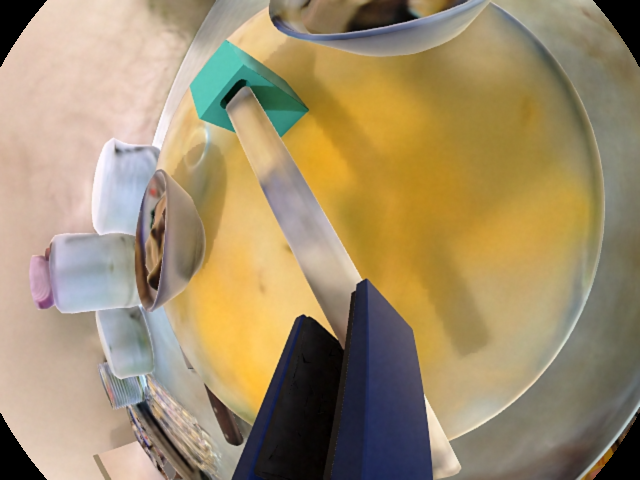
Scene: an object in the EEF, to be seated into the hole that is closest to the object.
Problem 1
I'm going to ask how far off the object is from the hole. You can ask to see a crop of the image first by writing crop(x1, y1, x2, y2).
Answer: crop(180, 80, 320, 220)
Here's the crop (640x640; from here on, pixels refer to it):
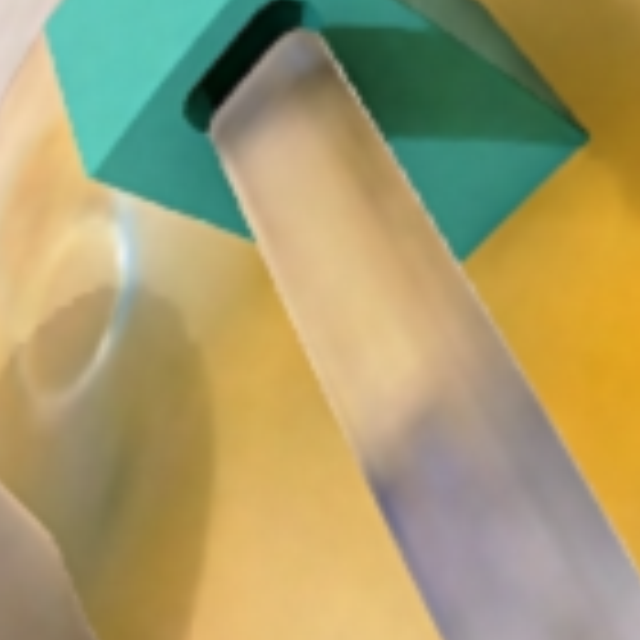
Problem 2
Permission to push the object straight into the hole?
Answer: No. Move the object 2.6 mm closer to the camera. Then slide it straight in.
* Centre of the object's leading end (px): [266, 89]
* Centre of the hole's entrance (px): [251, 67]
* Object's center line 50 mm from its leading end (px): [419, 381]
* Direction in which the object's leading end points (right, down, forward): [-0.46, -0.84, 0.28]
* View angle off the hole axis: 35°
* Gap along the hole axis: 1.9 mm
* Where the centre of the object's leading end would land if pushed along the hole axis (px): [262, 81]
